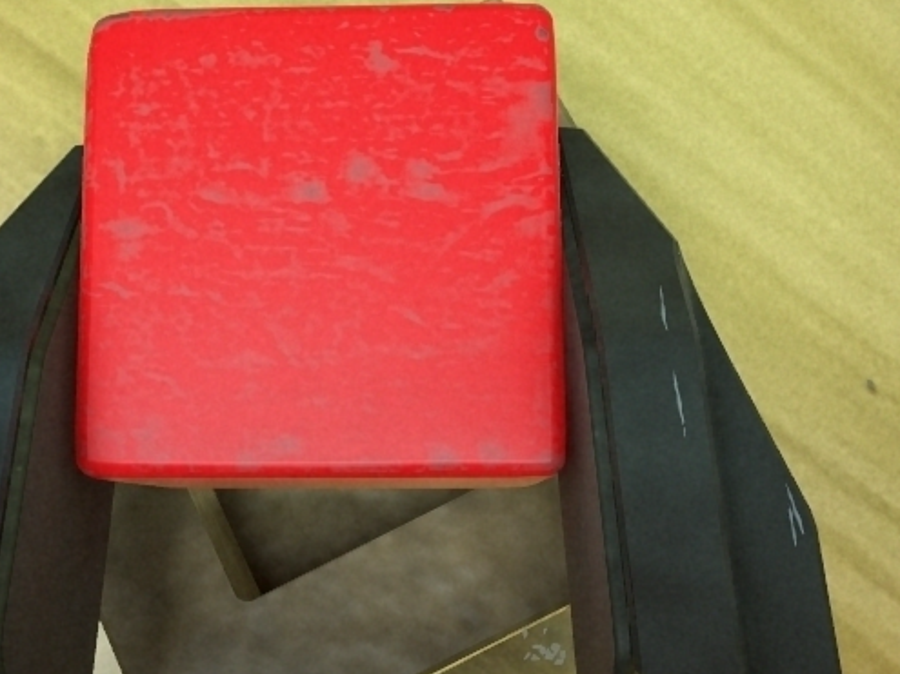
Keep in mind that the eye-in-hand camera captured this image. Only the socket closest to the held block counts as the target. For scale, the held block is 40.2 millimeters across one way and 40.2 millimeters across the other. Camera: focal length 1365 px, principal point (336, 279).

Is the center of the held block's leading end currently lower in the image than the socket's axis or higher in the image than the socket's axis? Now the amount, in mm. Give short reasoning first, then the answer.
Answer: Leading end at (346, 306), socket at (327, 360)
Gap along the axis ≈ 6.6 mm
Pushed straight in, it lands at (351, 320)
Its miss has a component of 39.2 px up in the image
Scale that way ≈ 8.42 px/mm
Offset = 39.2 / 8.42 = 4.7 mm
So: Higher, 4.7 mm
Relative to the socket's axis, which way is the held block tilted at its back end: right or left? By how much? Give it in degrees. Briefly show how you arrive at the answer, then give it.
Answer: Leading end at (346, 306)
30 mm back along its center line: (326, 255)
If it were straight, that would be at (316, 221)
The difference has a component of 9.6 px right
At about 11.06 px/mm, that's 9.6 / 11.06 = 0.9 mm
Its back end leans asin(0.9 / 30) = 2° that way, so its leading end points left
So: Right, 2°
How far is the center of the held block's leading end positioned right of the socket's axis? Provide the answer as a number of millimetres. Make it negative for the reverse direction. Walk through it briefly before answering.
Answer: Leading end at (346, 306), socket at (327, 360)
Gap along the axis ≈ 6.6 mm
Pushed straight in, it lands at (351, 320)
Its miss has a component of 23.6 px right
Scale that way ≈ 8.62 px/mm
Offset = 23.6 / 8.62 = 2.7 mm
So: 2.7
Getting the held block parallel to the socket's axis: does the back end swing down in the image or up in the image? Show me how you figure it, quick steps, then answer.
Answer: Leading end at (346, 306)
30 mm back along its center line: (326, 255)
If it were straight, that would be at (316, 221)
The difference has a component of 33.0 px down in the image
At about 10.59 px/mm, that's 33.0 / 10.59 = 3.1 mm
Its back end leans asin(3.1 / 30) = 6° that way, so its leading end points up in the image
So: Up
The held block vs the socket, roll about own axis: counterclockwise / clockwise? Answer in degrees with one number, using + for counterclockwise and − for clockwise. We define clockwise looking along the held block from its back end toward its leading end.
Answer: -26
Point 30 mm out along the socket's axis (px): (295, 291)
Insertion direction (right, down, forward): [0.10, 0.27, 0.96]
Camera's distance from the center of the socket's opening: 15.8 cm
